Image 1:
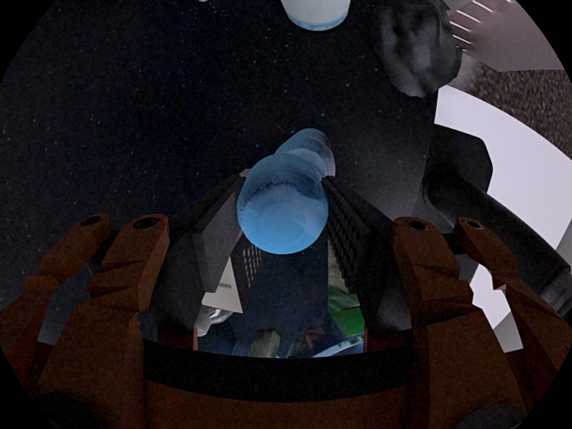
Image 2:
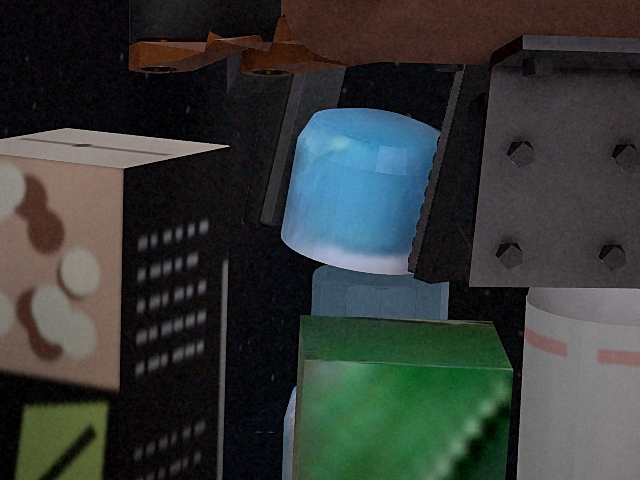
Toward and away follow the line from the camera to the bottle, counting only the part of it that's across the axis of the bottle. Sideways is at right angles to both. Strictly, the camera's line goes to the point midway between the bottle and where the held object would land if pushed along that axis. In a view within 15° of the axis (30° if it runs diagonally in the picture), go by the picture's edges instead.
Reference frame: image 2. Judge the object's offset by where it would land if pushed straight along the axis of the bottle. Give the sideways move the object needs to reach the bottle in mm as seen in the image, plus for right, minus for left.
+6 mm
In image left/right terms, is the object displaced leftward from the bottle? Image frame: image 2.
Yes
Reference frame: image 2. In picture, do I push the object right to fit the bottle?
Yes
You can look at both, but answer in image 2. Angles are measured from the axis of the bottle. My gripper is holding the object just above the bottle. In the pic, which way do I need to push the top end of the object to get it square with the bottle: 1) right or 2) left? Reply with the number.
2
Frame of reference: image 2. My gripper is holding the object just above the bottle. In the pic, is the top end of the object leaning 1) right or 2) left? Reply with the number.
1
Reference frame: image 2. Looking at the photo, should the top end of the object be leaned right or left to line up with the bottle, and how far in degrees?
Left, 8°
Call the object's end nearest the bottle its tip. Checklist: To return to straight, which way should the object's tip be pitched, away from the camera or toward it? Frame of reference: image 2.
The tip should be pitched 7° toward the camera.
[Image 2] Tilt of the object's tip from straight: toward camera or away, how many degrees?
Away, 7°
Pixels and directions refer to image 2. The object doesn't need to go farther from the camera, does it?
No, it doesn't.
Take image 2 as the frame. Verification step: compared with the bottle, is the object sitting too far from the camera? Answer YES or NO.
YES
